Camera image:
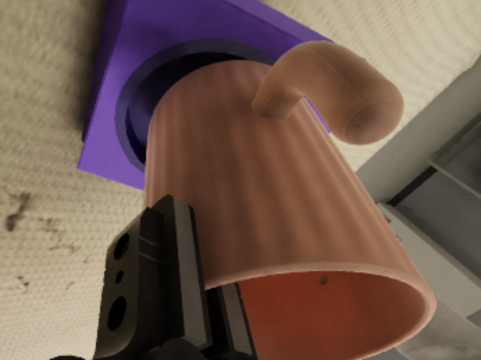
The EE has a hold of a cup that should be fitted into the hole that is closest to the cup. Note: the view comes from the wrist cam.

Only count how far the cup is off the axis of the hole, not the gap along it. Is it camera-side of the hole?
Yes.
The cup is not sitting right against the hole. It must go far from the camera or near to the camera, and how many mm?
Far from the camera, by 1 mm.
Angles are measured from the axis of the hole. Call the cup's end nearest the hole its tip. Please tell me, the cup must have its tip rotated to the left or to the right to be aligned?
To the right.
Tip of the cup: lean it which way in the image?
Right
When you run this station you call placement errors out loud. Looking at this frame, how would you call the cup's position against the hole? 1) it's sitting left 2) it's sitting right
2
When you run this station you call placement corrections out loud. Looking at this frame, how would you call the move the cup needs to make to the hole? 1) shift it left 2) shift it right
1
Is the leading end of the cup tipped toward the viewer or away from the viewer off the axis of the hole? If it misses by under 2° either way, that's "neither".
neither
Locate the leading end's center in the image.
(224, 134)
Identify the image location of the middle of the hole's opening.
(203, 131)
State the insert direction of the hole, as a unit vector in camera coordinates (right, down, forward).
[0.07, -0.76, 0.65]
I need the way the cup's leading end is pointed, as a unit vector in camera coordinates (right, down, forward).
[-0.02, -0.74, 0.68]
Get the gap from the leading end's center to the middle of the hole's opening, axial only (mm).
6 mm
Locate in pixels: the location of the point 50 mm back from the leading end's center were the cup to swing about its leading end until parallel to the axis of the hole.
(232, 215)
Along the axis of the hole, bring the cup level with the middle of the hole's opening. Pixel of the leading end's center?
(224, 127)
